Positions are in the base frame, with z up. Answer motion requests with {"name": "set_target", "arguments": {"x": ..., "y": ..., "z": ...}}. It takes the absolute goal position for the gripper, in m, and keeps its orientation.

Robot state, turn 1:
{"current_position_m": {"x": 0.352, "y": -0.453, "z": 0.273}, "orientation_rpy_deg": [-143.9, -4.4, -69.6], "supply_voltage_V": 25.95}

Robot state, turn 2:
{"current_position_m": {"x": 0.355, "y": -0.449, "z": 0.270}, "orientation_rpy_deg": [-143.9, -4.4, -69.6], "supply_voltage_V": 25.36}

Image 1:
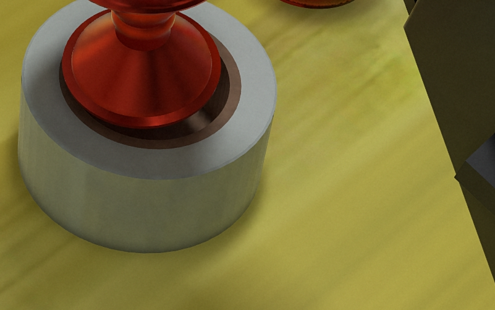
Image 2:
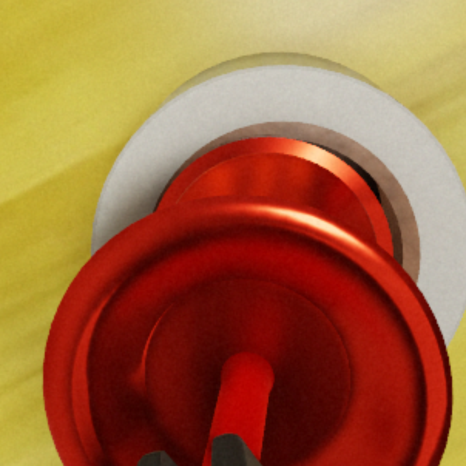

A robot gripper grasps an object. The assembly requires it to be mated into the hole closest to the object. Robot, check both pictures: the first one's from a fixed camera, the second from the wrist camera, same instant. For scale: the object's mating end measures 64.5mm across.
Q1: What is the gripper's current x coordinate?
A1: 0.355 m

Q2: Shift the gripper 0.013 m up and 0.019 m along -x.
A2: {"name": "set_target", "arguments": {"x": 0.336, "y": -0.449, "z": 0.283}}

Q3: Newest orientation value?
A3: [-143.9, -4.4, -69.6]
